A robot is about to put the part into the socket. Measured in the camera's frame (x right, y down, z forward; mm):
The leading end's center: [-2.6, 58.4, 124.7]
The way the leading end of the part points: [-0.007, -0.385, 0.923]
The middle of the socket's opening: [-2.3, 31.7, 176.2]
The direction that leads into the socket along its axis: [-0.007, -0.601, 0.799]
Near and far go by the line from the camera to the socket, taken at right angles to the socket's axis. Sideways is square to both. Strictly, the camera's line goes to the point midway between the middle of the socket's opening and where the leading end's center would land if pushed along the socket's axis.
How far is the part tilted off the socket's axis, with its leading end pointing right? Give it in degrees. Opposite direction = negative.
0
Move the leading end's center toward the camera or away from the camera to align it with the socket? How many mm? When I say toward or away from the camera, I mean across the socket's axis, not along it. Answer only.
9.7 mm away
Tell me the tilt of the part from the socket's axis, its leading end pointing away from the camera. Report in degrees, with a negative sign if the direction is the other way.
14
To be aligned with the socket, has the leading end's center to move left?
No
